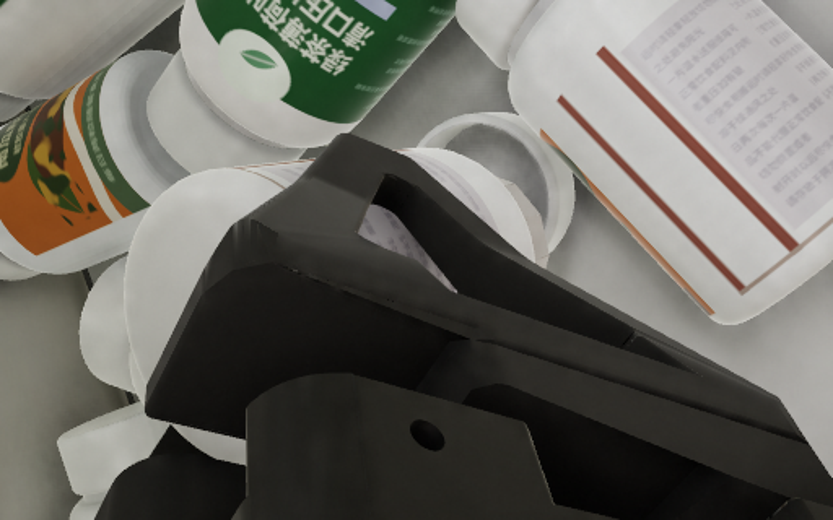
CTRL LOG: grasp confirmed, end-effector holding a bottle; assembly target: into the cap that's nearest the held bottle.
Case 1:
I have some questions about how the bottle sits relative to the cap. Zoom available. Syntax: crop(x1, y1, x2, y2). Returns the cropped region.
crop(370, 10, 730, 370)
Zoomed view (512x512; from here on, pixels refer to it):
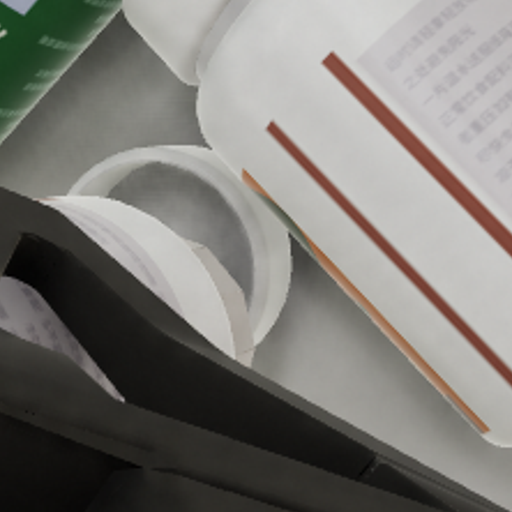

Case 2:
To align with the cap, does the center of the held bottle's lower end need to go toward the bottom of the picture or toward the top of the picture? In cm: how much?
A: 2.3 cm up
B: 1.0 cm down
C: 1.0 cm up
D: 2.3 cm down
C

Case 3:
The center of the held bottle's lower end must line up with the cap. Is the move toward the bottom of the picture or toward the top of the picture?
up

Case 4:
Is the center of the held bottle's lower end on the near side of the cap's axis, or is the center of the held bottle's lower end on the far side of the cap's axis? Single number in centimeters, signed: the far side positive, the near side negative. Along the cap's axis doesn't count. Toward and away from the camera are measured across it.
-0.1

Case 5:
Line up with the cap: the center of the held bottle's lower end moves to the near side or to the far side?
far side

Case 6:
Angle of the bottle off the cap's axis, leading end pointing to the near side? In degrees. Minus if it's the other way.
+4

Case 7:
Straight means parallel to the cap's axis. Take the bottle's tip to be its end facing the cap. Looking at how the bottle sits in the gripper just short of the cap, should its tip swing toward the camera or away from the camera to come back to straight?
Its tip should swing 4° away from the camera.
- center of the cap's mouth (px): x=149, y=270
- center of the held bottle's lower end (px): x=156, y=337
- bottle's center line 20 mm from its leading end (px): x=87, y=357
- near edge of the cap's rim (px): x=245, y=231
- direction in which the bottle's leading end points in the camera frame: [0.55, -0.16, 0.82]
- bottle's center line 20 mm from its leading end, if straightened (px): x=99, y=362
